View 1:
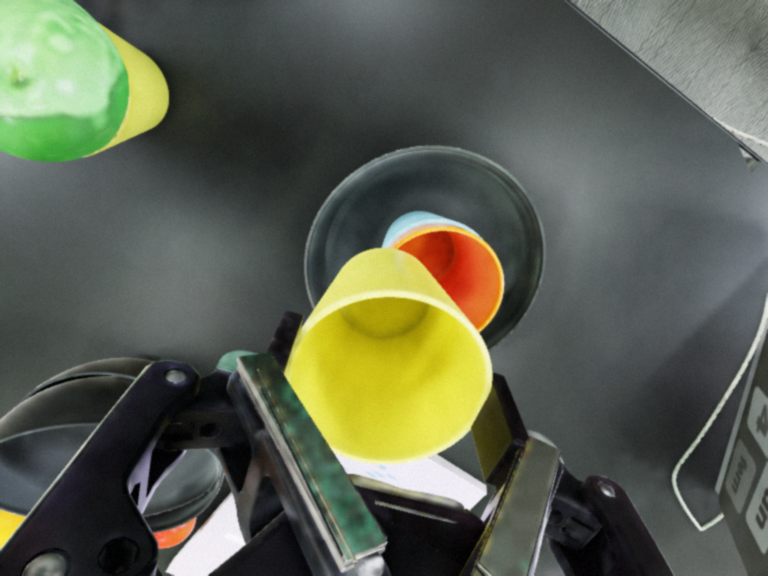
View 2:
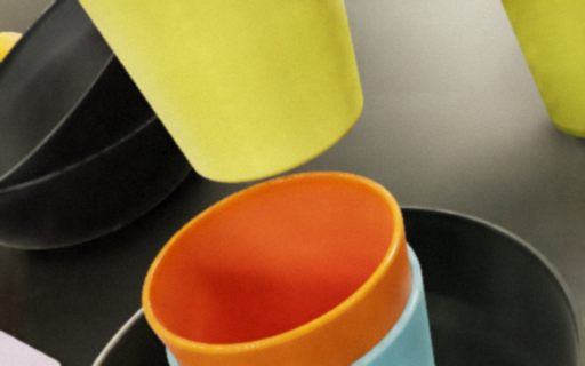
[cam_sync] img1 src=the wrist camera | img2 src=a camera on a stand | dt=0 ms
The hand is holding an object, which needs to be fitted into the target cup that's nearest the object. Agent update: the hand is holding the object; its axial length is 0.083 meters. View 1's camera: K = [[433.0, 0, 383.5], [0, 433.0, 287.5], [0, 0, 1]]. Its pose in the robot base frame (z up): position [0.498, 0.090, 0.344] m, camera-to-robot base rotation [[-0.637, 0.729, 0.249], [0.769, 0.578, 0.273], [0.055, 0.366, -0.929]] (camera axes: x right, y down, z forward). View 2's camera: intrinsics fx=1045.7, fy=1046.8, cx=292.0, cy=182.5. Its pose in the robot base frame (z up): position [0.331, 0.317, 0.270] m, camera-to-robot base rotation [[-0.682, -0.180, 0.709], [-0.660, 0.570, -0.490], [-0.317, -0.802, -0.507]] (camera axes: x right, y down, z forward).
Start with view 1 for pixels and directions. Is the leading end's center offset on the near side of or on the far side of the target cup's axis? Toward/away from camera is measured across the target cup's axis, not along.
near side
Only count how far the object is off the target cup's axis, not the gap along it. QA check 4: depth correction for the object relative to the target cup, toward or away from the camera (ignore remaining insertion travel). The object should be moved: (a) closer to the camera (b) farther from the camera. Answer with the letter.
b
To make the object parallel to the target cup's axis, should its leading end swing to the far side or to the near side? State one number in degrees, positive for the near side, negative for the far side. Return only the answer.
-1.3
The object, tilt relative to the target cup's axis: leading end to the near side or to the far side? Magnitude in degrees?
near side, 1.3°
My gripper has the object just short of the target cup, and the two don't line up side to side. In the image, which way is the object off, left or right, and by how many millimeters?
Left, 31.1 mm
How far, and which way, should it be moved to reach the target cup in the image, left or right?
31.1 mm right
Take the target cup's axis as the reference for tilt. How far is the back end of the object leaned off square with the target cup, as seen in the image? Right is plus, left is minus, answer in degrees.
-2.5°
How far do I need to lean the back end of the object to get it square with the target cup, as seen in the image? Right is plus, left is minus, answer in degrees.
2.5°
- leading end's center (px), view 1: (383, 294)
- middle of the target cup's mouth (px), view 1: (439, 291)
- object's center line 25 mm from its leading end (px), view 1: (384, 315)
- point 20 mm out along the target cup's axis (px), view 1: (445, 304)
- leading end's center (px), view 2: (278, 132)
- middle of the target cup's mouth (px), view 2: (268, 251)
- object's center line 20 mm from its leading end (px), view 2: (253, 74)
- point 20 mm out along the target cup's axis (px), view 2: (244, 195)
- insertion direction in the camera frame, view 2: [0.32, 0.80, 0.51]
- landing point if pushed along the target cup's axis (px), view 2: (296, 180)
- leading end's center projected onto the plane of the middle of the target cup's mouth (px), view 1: (382, 282)
